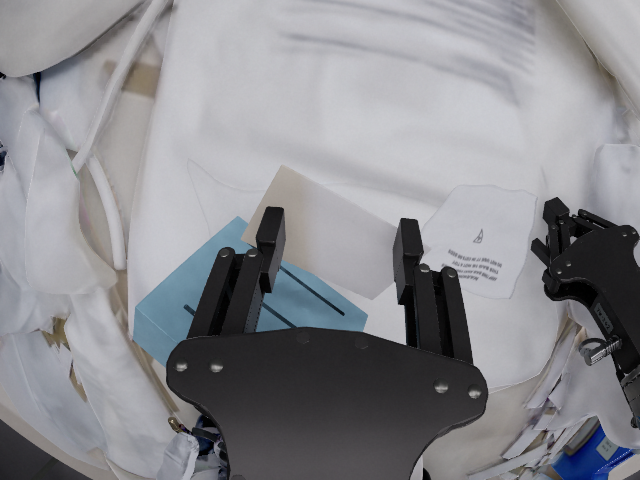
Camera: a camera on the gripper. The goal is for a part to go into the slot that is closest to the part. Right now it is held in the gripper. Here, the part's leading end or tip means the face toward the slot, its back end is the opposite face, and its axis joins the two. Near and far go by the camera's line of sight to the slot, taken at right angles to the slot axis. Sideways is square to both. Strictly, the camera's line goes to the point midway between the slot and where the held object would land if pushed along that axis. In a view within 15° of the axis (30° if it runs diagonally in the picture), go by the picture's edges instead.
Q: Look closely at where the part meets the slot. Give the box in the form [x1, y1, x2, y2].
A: [190, 180, 420, 410]
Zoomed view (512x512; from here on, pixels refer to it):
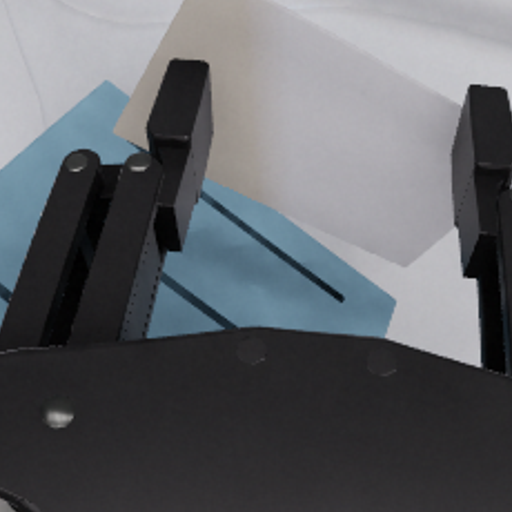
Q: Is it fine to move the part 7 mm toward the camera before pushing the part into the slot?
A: Not yet. Roll the part 17° clockwise, as seen from its back end. Then make that move, and slide it straight in.
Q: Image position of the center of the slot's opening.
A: [186, 294]
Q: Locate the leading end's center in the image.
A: [268, 205]
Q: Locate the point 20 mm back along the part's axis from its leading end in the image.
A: [316, 150]
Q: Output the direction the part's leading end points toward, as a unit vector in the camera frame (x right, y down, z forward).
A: [-0.50, 0.61, 0.61]
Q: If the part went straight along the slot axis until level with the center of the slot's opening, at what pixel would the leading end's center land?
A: [201, 279]
